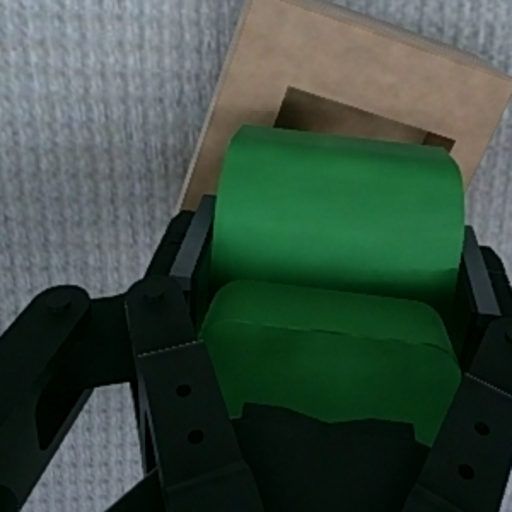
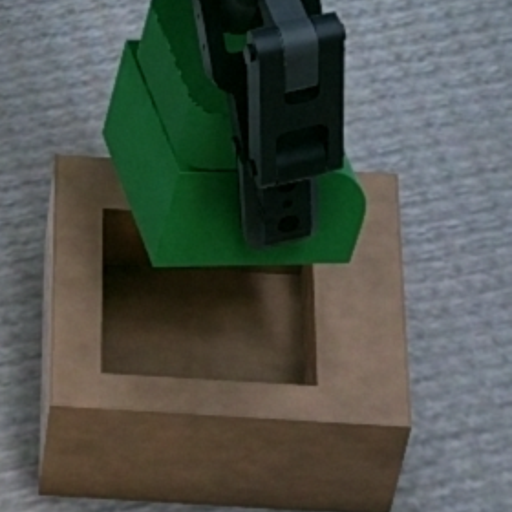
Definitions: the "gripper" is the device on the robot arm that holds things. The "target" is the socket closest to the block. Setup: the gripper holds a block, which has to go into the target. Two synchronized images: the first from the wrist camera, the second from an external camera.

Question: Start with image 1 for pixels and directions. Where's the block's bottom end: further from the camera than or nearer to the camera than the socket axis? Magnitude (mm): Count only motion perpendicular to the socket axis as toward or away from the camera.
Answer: 7 mm nearer
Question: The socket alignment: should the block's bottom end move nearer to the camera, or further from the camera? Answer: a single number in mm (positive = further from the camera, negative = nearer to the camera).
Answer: +7
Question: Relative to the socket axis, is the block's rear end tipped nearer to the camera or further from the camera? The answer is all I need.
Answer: nearer
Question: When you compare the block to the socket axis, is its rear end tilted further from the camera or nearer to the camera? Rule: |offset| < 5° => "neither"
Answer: nearer
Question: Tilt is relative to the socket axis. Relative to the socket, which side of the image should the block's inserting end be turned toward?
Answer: Left
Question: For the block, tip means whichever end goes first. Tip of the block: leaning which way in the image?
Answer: Right
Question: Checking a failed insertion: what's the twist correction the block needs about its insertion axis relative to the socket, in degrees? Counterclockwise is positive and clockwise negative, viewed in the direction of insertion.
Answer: -13.5°
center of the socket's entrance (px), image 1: (341, 192)
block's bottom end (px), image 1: (331, 232)
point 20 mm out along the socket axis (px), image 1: (350, 218)
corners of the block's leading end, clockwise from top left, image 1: (242, 124), (444, 147), (416, 336), (223, 312)
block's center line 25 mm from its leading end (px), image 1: (331, 265)
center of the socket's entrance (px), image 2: (208, 295)
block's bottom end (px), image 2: (224, 197)
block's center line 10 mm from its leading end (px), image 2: (231, 172)
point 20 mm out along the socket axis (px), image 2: (215, 254)
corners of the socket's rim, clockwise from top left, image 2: (102, 208), (311, 220), (317, 386), (100, 373)
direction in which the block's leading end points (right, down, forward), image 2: [-0.14, 0.73, 0.66]
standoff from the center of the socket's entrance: 36 mm
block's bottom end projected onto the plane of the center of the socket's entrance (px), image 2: (211, 271)
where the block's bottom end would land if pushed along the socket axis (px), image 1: (318, 183)
